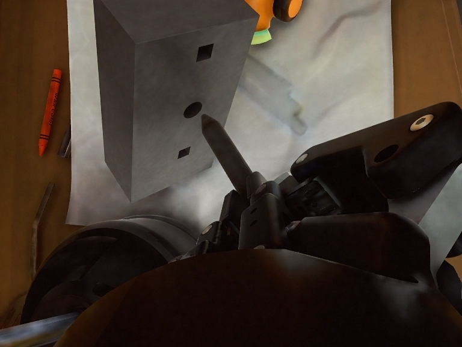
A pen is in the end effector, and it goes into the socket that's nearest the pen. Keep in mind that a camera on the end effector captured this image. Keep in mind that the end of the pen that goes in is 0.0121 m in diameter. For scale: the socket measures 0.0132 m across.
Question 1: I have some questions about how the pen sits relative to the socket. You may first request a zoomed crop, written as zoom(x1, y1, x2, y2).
zoom(160, 90, 260, 190)
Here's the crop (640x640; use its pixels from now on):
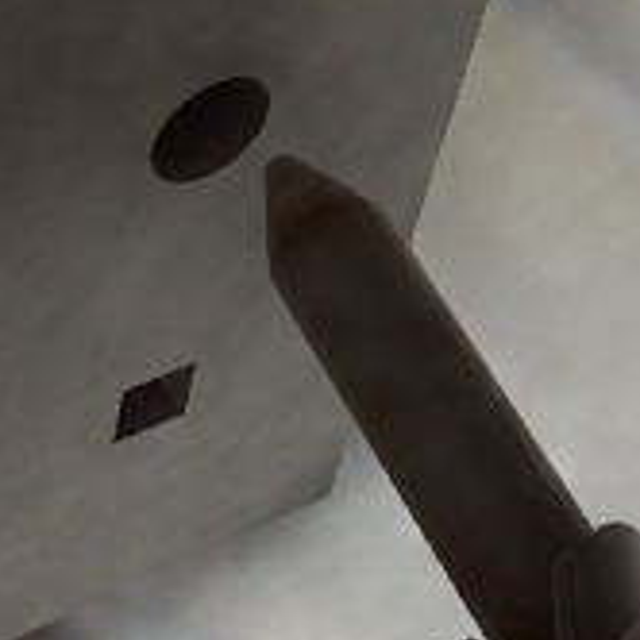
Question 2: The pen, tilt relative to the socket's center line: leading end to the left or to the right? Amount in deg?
right, 5°
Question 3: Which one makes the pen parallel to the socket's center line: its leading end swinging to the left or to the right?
left
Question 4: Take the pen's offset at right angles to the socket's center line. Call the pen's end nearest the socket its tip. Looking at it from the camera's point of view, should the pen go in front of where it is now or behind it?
behind
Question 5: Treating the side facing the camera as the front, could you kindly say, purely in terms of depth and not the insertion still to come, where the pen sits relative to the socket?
In front of it
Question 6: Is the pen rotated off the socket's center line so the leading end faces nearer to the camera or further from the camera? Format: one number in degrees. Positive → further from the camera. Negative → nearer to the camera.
13
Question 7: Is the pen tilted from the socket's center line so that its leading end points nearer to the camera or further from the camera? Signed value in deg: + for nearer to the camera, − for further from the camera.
-13
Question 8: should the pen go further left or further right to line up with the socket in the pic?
further left
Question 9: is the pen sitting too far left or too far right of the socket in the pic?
too far right
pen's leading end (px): [277, 165]
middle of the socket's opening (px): [211, 130]
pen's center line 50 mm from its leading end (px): [517, 548]
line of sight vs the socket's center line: 58°
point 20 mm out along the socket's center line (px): [328, 277]
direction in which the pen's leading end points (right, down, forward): [-0.43, -0.71, 0.56]
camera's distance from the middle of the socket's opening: 22.9 cm
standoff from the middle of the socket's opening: 8.5 mm
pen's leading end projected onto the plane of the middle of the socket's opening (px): [228, 103]
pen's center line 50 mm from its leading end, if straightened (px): [600, 562]
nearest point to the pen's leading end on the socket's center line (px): [260, 192]
